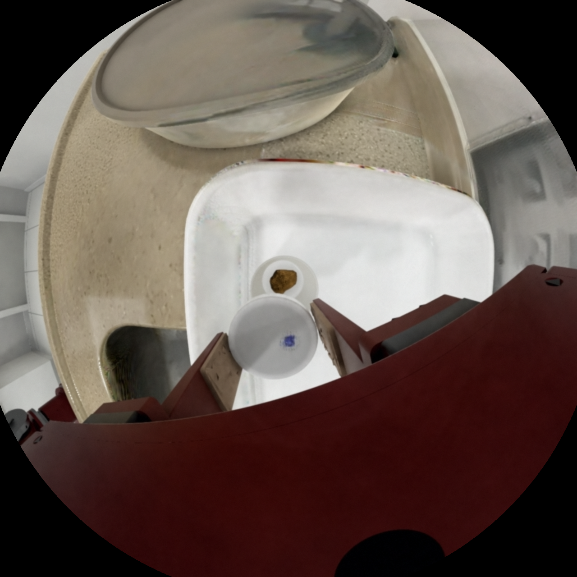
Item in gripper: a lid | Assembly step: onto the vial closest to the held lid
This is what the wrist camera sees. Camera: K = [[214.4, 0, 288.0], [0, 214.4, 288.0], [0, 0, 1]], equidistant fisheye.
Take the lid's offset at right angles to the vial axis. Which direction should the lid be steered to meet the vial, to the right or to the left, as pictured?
It should be steered to the right.

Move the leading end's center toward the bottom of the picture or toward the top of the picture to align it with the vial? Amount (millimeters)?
20.5 mm up

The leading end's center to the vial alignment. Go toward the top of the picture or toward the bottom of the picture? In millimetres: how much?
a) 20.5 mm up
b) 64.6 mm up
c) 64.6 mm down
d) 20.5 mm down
a
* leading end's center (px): (273, 335)
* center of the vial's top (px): (284, 290)
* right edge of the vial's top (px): (319, 290)
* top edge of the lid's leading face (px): (272, 292)
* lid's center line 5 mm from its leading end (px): (273, 338)
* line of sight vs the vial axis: 9°
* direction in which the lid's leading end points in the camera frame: [-0.05, -0.13, 0.99]

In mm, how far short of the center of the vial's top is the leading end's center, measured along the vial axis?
Can't tell exactly from nearly end-on: about 12 to 25 mm. A side view would settle it.
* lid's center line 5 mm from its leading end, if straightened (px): (273, 338)
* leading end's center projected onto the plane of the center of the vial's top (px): (274, 324)
